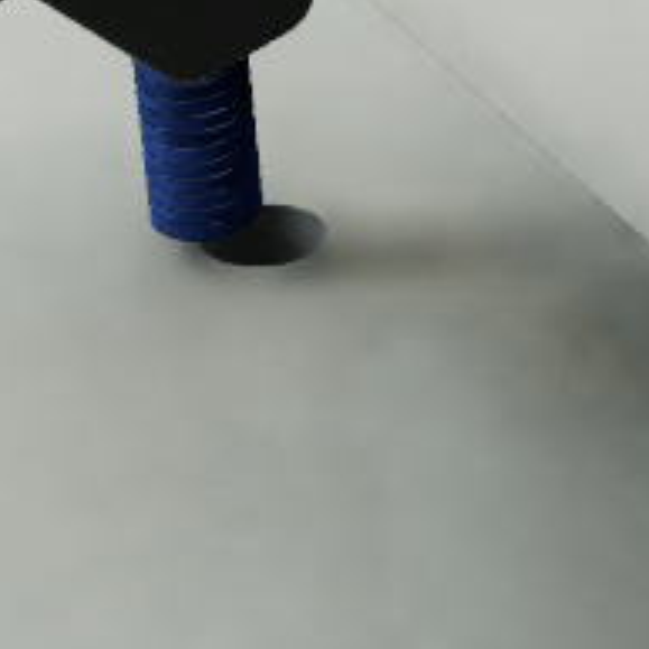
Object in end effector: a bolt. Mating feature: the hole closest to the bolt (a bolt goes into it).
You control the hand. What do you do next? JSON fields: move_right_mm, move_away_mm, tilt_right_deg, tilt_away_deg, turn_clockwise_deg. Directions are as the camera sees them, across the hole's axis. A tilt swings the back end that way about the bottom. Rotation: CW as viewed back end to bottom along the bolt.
{"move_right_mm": 3.9, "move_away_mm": -0.2, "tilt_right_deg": 1, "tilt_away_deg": 6, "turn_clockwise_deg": 0}
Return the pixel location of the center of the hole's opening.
(264, 234)
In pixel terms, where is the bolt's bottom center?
(206, 210)
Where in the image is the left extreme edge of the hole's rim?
(199, 238)
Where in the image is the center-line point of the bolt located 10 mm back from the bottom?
(194, 91)
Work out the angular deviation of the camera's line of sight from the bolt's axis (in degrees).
56°
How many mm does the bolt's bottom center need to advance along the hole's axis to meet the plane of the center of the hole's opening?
2.1 mm
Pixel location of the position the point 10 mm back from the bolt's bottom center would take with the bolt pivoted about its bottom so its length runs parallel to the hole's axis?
(196, 82)
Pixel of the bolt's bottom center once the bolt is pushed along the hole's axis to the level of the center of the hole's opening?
(208, 236)
